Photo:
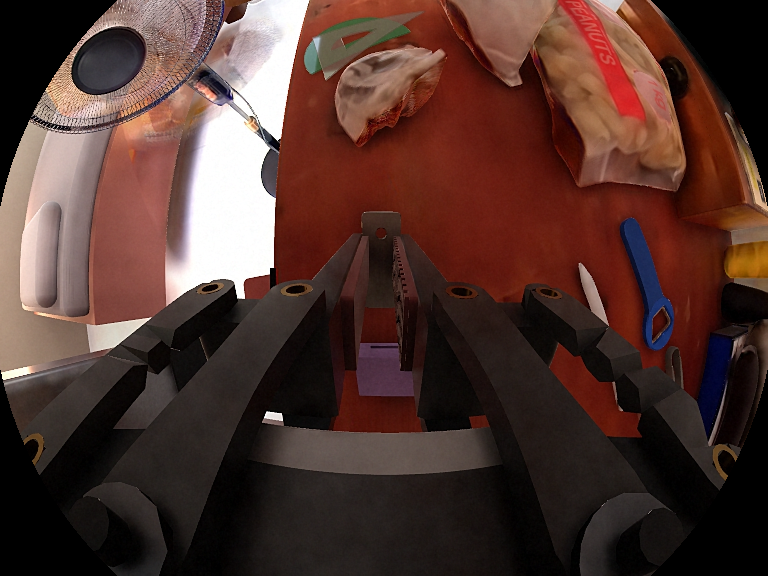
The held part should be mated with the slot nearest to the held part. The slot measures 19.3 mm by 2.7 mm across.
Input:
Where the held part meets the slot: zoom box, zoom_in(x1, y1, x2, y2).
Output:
zoom_in(270, 130, 520, 380)
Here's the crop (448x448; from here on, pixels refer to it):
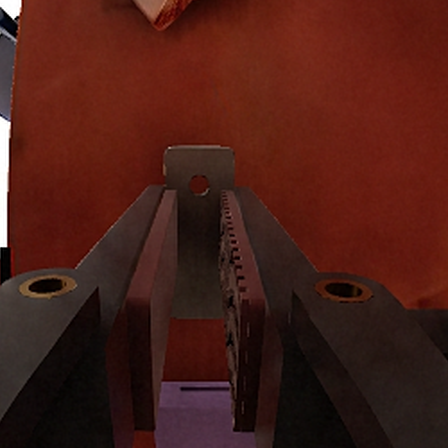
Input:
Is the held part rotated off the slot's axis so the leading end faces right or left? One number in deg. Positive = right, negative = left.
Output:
-3
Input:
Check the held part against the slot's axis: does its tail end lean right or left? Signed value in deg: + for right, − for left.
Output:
+3
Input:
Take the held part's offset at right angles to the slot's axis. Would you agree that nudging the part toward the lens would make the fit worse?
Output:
Yes
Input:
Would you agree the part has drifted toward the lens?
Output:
Yes
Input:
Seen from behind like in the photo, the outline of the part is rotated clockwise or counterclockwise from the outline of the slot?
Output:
counterclockwise
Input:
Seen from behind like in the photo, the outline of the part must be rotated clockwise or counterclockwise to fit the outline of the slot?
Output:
clockwise
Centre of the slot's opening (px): (210, 389)
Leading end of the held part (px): (198, 318)
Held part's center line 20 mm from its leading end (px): (198, 251)
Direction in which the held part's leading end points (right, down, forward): [-0.01, 0.93, 0.37]
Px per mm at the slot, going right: 3.2
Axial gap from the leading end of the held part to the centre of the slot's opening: 26 mm
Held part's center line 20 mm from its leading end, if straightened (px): (194, 250)
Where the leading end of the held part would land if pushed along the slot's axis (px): (203, 393)
